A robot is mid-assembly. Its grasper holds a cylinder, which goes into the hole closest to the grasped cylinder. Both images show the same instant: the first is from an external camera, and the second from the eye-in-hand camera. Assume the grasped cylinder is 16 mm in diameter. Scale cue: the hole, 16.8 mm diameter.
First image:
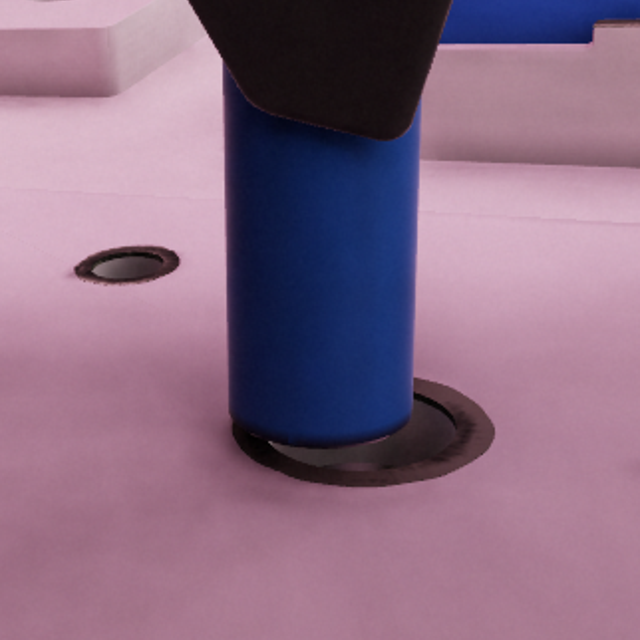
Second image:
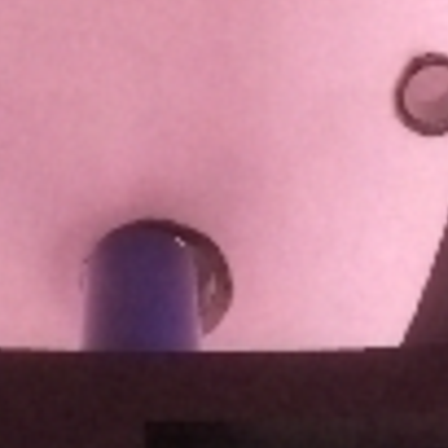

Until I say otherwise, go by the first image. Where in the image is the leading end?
(318, 414)

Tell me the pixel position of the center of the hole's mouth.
(357, 425)

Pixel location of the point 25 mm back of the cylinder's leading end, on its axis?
(320, 148)

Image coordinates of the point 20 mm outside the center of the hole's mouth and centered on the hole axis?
(353, 224)

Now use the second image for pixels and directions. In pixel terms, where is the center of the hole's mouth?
(157, 285)

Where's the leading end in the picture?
(139, 273)

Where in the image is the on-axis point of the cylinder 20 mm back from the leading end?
(140, 344)

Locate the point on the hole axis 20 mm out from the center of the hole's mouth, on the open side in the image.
(149, 353)

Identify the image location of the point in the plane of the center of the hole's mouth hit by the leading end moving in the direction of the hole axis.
(140, 266)

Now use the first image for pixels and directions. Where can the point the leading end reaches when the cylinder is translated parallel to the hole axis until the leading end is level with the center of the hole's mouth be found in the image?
(319, 436)

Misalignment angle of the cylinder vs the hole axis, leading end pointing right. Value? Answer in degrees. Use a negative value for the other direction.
-2

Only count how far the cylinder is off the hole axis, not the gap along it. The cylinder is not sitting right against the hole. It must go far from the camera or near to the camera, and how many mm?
Far from the camera, by 2 mm.

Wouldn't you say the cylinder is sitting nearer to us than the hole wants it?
Yes

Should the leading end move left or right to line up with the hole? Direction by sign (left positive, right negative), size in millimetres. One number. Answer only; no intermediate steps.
-3

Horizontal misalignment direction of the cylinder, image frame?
left

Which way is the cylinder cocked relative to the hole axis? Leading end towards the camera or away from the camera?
towards

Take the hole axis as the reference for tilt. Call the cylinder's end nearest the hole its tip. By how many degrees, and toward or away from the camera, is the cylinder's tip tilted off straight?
4 degrees, toward the camera.
